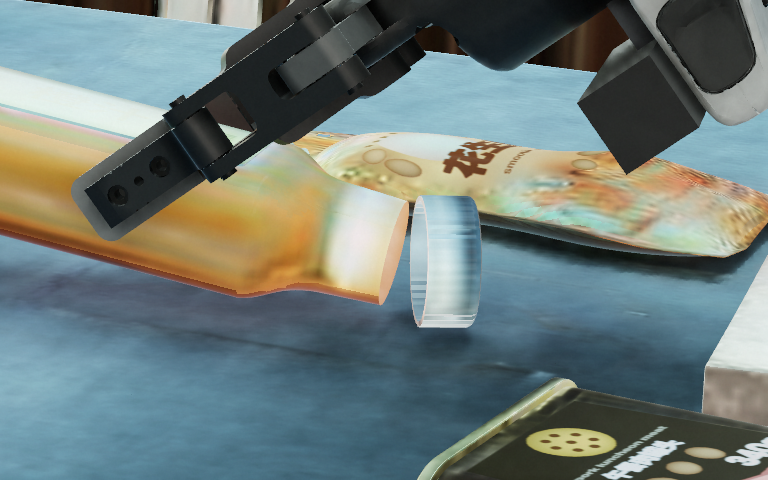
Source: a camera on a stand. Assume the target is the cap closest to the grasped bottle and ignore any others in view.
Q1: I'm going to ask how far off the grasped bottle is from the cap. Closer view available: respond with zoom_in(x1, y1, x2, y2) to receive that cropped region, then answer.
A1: zoom_in(130, 0, 550, 420)
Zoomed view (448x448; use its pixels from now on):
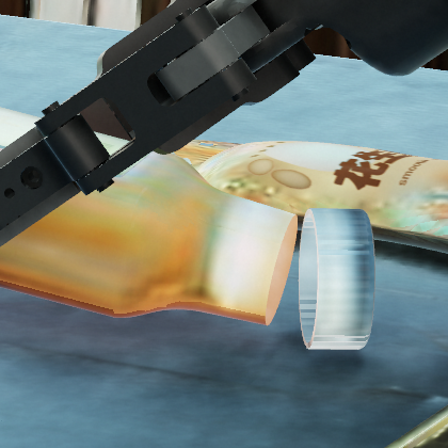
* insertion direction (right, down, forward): [0.99, 0.01, 0.13]
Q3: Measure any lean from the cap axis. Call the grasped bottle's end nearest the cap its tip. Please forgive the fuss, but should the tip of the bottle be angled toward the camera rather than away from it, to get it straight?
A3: No
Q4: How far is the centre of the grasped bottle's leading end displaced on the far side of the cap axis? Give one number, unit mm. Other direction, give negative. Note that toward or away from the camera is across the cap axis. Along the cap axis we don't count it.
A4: 2.1
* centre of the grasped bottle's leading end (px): (281, 270)
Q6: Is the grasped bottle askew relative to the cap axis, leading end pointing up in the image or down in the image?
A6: down
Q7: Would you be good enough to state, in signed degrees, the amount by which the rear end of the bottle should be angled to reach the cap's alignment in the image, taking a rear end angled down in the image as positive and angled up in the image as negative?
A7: +14°
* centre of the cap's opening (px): (308, 278)
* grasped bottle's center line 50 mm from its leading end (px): (116, 226)
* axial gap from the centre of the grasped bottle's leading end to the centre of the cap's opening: 7.5 mm
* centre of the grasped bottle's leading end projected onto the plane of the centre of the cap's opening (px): (307, 270)
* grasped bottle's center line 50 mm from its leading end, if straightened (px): (108, 268)
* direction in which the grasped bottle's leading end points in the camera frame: [0.96, 0.25, -0.14]
